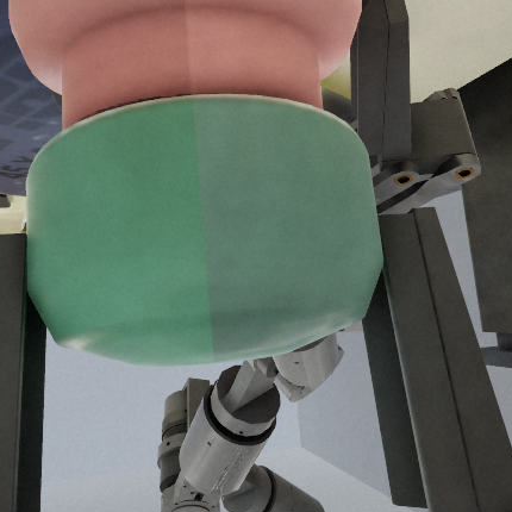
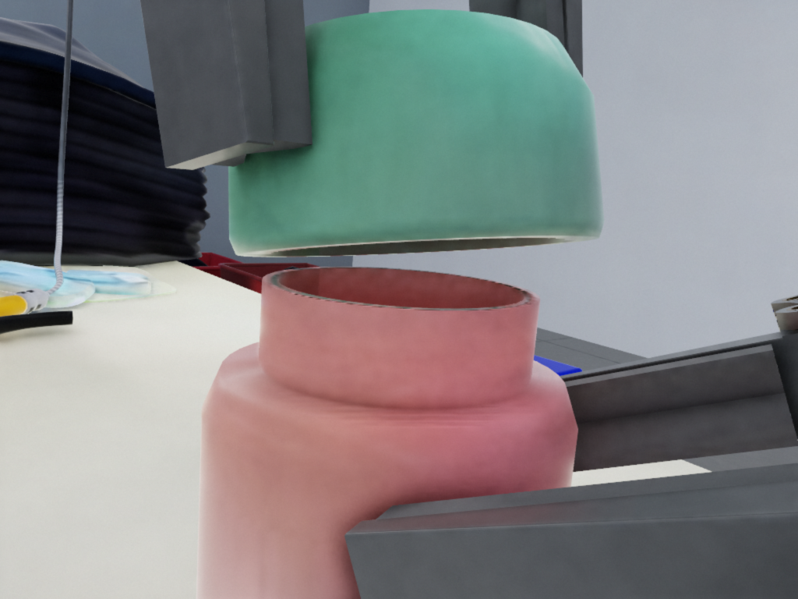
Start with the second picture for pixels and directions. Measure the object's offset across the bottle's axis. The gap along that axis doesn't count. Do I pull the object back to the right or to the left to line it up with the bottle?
left

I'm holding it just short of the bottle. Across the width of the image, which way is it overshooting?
To the right.

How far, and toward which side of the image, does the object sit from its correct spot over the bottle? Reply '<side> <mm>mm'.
right 3mm

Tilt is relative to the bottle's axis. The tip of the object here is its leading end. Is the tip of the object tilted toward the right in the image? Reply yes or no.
yes

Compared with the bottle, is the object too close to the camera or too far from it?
Too close

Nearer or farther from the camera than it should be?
nearer

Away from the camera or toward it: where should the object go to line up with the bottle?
Away from it

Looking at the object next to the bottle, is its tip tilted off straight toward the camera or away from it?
Its tip is tilted off toward the camera.

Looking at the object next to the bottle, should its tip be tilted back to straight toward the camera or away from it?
Its tip should be tilted back away from the camera.

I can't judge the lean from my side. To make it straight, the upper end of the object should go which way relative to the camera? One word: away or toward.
toward
